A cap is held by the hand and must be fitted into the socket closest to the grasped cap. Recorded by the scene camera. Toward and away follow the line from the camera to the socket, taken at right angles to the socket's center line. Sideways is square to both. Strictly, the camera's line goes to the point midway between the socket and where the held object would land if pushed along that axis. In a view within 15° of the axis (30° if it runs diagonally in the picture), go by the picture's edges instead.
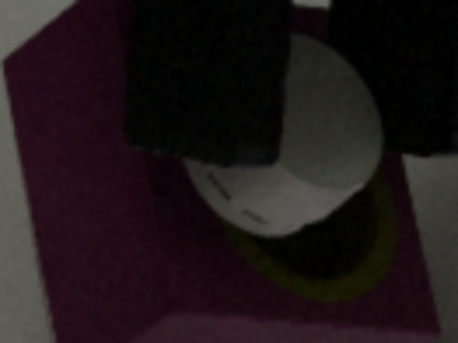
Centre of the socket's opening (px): (301, 195)
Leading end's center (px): (248, 160)
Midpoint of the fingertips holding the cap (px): (309, 150)
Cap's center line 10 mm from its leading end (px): (296, 123)
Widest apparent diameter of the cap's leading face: 171 px
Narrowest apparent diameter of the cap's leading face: 118 px
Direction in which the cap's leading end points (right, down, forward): [-0.61, 0.43, 0.67]

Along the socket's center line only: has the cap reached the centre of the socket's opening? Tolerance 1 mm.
No
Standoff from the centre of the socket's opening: 5.3 mm
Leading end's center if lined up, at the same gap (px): (326, 177)
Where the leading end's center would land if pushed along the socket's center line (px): (223, 178)
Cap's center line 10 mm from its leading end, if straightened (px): (295, 124)

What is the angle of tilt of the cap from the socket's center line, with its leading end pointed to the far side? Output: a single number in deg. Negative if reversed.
-2

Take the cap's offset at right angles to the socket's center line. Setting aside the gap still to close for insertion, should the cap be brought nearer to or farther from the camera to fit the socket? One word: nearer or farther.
farther

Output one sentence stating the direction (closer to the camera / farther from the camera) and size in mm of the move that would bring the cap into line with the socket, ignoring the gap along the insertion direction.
Move it 9.0 mm farther from the camera.

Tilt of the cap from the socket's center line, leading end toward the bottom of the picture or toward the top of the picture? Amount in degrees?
0°

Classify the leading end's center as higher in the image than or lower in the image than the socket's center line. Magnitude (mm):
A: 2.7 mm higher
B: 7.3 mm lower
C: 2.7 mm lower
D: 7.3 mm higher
D

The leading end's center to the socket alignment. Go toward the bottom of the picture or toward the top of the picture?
Down
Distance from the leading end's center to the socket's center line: 11.6 mm
